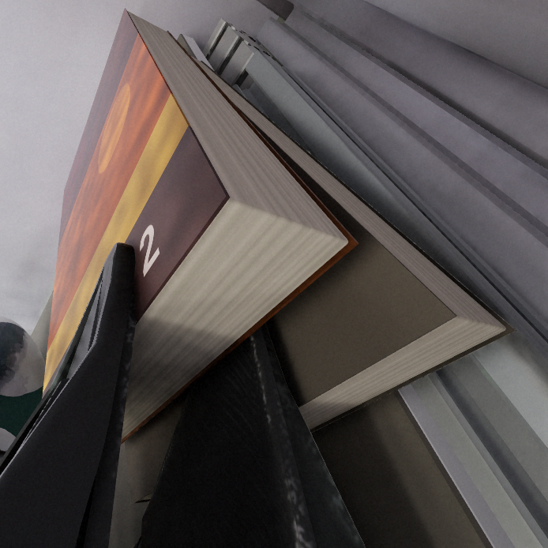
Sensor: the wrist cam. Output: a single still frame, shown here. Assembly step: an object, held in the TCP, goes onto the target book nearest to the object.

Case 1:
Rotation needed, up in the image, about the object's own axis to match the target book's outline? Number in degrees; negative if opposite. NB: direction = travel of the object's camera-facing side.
1

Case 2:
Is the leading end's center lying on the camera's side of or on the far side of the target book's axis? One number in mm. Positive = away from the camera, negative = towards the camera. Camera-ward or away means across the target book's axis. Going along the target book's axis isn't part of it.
5.2

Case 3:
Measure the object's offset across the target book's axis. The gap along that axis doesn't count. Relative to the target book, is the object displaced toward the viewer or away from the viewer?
Away from the viewer

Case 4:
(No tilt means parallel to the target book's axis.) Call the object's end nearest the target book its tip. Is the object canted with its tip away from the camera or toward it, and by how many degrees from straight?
Tip toward the camera, 3°

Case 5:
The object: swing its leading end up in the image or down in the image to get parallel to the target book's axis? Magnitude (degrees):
0 degrees

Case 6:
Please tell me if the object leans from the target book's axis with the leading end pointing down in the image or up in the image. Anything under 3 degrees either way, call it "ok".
ok

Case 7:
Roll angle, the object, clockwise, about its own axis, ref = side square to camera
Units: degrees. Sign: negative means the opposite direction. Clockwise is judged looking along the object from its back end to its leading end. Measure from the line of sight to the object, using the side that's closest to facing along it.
33

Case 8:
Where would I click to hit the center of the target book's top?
[155, 222]

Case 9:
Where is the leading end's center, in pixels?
[141, 207]

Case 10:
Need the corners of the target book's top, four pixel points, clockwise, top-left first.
[170, 42], [458, 315], [131, 506], [98, 205]

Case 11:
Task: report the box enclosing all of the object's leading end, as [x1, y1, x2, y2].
[97, 30, 358, 460]

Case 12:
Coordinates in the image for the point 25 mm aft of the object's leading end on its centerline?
[94, 193]

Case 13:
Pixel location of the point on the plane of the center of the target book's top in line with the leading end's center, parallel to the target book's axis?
[153, 210]

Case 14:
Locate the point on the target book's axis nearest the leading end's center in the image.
[142, 219]
